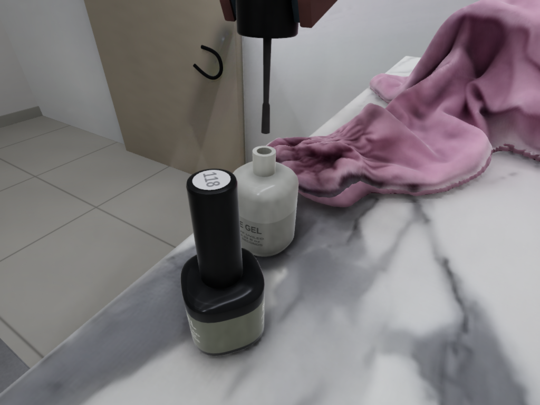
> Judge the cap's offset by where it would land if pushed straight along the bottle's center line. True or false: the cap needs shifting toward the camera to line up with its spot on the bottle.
False

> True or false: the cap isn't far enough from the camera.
True
